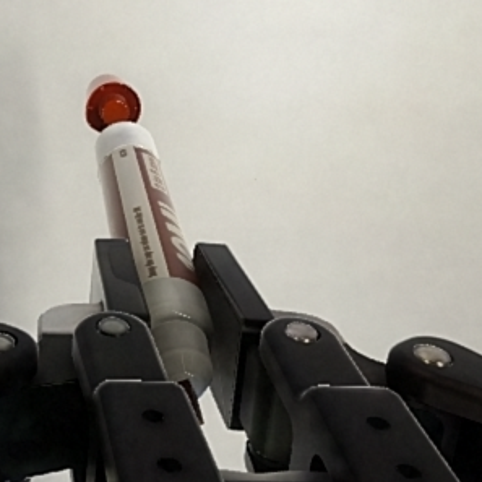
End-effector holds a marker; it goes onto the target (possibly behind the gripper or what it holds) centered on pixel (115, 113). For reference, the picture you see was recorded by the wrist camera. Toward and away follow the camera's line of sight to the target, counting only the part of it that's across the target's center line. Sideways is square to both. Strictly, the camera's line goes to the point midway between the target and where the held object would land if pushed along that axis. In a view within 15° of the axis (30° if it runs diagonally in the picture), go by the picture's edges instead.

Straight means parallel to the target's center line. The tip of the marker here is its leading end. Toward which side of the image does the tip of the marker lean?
Right
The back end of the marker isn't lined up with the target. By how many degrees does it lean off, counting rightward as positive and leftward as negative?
-3.8°
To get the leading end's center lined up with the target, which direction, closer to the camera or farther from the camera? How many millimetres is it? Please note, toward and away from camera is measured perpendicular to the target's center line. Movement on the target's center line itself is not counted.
4.7 mm closer
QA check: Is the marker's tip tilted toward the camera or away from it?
The tip is tilted 6.9° toward the camera.
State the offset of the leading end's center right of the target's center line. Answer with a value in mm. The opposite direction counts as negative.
-2.1
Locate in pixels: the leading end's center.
(124, 149)
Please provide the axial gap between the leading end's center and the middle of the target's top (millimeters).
23.4
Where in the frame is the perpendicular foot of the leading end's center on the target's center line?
(124, 132)
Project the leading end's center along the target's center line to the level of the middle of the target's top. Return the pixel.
(115, 128)
